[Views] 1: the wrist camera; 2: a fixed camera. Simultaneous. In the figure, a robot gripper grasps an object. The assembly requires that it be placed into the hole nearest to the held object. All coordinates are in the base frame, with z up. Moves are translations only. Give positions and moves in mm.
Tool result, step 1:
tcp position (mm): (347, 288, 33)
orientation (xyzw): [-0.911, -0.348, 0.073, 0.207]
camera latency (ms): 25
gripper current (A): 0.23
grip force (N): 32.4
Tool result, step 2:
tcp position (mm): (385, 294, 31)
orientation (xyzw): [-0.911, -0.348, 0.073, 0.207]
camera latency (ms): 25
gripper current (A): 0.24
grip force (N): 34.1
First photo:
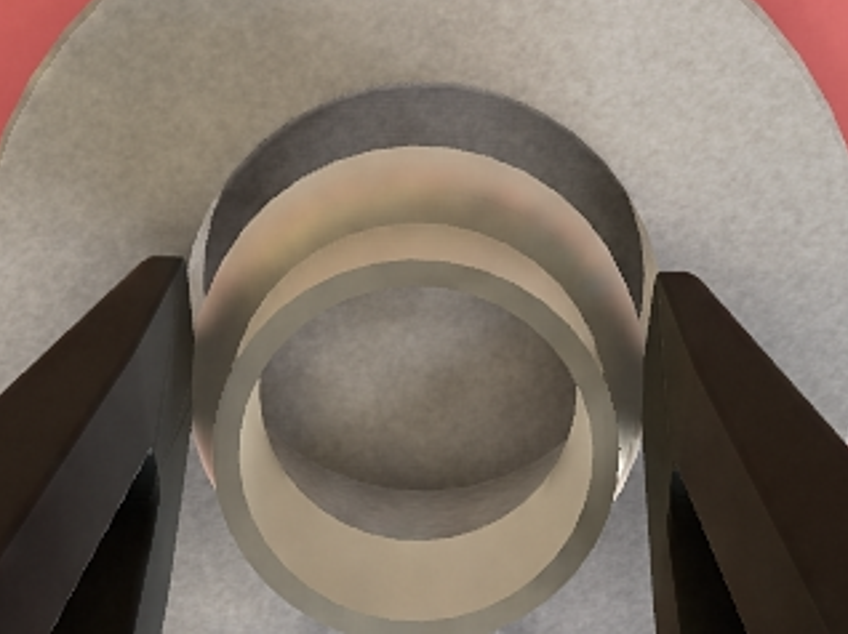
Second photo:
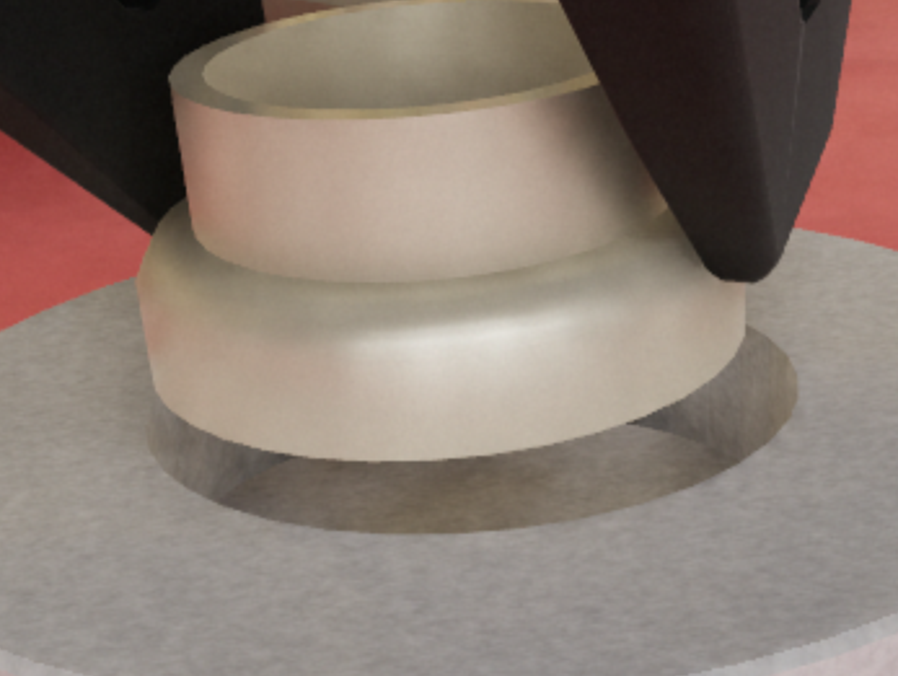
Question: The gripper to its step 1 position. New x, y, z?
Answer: (347, 288, 33)
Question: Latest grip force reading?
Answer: 34.1 N
